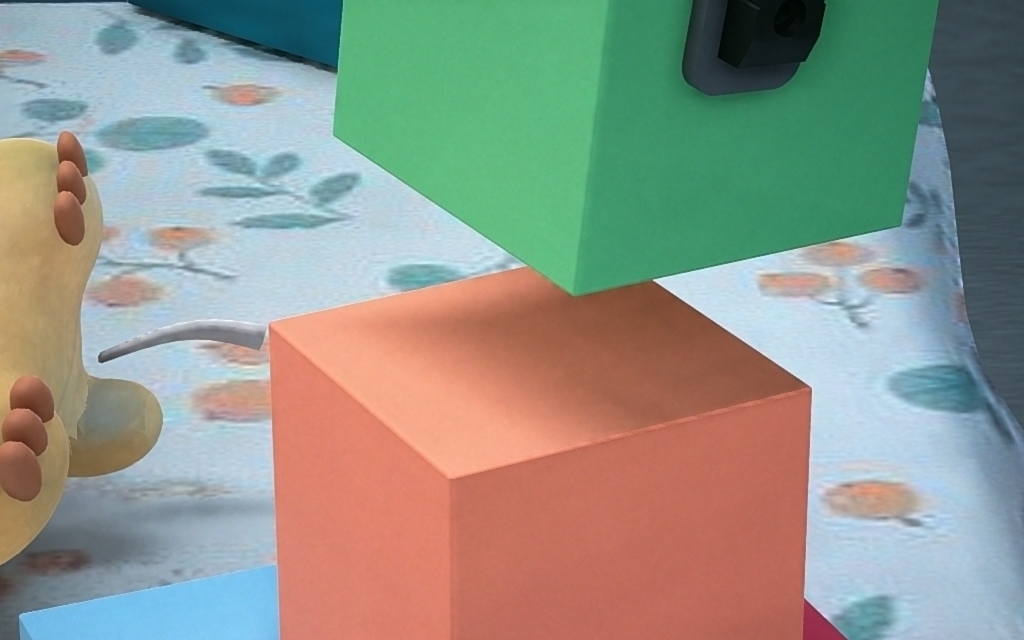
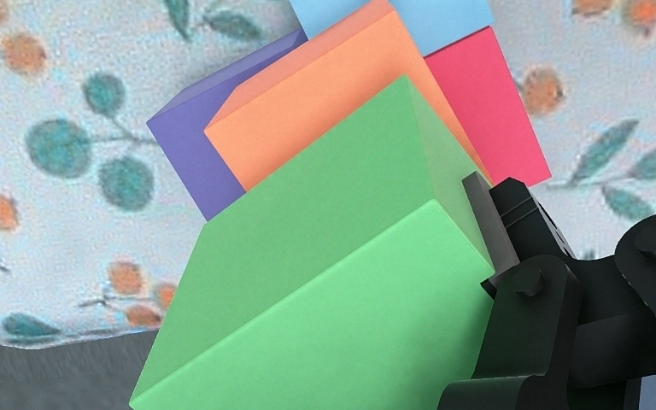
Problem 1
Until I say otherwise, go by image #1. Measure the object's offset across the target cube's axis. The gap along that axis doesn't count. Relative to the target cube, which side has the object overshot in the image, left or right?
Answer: Right

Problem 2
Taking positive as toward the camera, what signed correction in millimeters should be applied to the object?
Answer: +5 mm

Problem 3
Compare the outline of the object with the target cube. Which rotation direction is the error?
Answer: Counterclockwise

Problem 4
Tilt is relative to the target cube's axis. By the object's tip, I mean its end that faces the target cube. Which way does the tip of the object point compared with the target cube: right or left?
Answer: Left

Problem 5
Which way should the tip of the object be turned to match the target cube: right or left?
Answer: Right

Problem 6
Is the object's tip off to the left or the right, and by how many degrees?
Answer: The left, 6°
